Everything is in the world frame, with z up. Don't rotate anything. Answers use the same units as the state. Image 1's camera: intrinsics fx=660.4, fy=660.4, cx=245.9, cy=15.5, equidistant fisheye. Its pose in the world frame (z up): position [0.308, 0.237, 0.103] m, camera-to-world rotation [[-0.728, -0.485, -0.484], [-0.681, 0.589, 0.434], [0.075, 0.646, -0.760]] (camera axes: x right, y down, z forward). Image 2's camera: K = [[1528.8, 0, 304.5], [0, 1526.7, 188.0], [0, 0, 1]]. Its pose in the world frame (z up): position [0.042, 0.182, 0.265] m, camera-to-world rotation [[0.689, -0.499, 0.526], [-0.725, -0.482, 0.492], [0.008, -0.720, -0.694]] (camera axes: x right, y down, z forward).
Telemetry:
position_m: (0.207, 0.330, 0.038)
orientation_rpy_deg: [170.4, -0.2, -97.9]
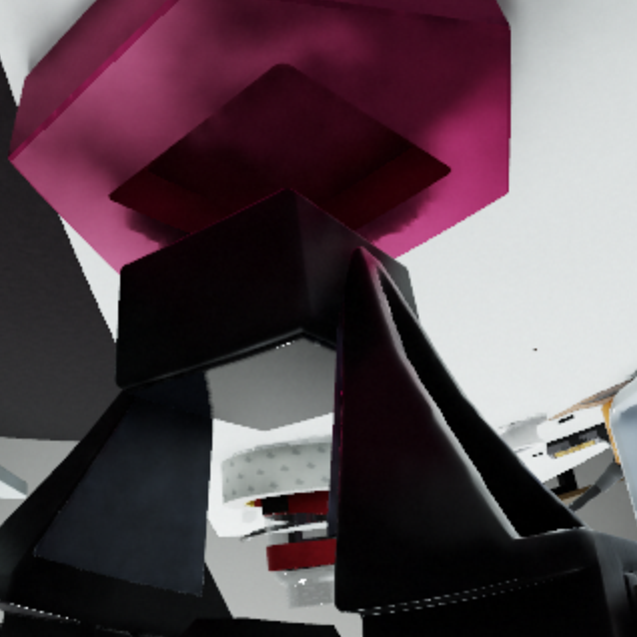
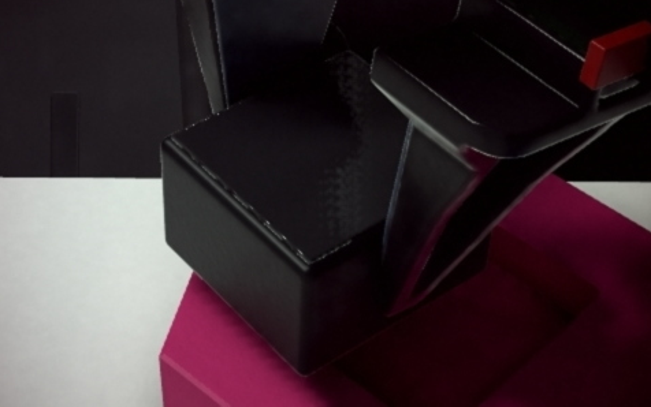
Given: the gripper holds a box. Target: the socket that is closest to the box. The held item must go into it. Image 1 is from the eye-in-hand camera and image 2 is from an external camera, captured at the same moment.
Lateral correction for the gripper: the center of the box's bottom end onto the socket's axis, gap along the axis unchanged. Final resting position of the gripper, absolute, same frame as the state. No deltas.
(0.219, 0.312, 0.038)
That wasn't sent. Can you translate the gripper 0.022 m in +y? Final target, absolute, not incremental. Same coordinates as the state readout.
(0.207, 0.352, 0.038)
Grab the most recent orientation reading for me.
[170.4, -0.2, -97.9]
